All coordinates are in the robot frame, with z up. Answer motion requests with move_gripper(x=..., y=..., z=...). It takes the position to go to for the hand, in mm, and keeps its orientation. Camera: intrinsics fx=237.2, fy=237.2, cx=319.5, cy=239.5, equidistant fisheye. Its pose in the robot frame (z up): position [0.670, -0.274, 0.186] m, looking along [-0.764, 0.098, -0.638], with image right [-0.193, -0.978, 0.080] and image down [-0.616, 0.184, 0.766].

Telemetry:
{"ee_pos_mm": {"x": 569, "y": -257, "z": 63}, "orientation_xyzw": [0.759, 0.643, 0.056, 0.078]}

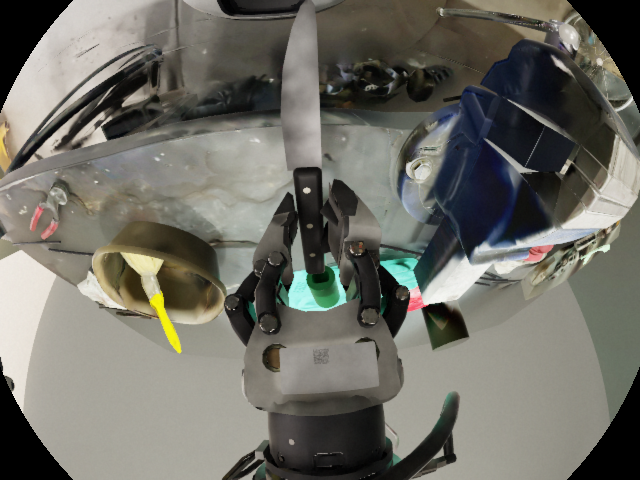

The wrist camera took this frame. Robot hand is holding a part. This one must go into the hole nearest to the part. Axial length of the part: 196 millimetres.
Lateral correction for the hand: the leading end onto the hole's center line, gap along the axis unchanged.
move_gripper(x=569, y=-257, z=54)

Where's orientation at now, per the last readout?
[0.759, 0.643, 0.056, 0.078]
